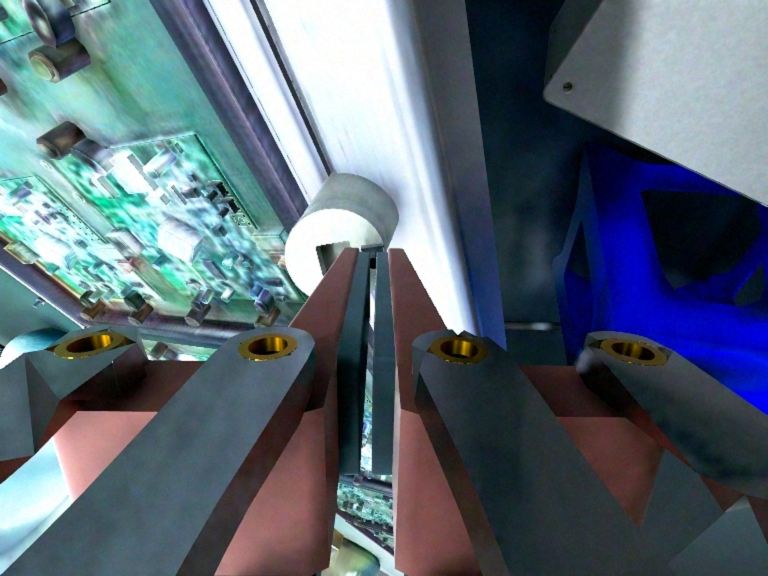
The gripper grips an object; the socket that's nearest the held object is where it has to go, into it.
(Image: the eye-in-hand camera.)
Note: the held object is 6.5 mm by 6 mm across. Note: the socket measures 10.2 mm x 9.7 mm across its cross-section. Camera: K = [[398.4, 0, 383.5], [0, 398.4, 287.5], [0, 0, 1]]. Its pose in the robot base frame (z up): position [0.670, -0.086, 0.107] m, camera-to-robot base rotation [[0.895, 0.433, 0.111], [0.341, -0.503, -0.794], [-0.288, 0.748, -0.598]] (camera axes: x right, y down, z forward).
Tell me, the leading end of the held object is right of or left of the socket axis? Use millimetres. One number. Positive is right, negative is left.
10.6

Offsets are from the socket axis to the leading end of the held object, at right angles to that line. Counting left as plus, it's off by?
-10.6 mm

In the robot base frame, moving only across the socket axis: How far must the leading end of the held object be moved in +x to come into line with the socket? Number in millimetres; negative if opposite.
-9.1

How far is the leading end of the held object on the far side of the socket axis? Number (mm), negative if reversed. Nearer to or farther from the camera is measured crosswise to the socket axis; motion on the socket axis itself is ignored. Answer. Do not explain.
-4.7

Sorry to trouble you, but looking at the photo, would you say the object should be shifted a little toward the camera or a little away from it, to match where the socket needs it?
away

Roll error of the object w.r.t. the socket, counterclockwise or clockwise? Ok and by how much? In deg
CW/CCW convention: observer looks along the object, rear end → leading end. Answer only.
1° clockwise

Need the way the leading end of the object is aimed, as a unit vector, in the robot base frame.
[-0.06, -0.56, -0.83]

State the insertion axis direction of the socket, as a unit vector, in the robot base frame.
[-0.07, -0.53, -0.84]
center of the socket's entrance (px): (335, 259)
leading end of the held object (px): (374, 252)
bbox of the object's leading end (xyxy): [361, 241, 386, 262]
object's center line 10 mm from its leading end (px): (373, 262)
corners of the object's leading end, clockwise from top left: (361, 245), (383, 241), (386, 259), (364, 262)
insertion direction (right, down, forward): [-0.01, -0.40, 0.92]
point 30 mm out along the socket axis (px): (321, 302)
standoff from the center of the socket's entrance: 1.1 mm
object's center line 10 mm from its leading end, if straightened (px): (373, 263)
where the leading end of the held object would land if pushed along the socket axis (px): (374, 251)
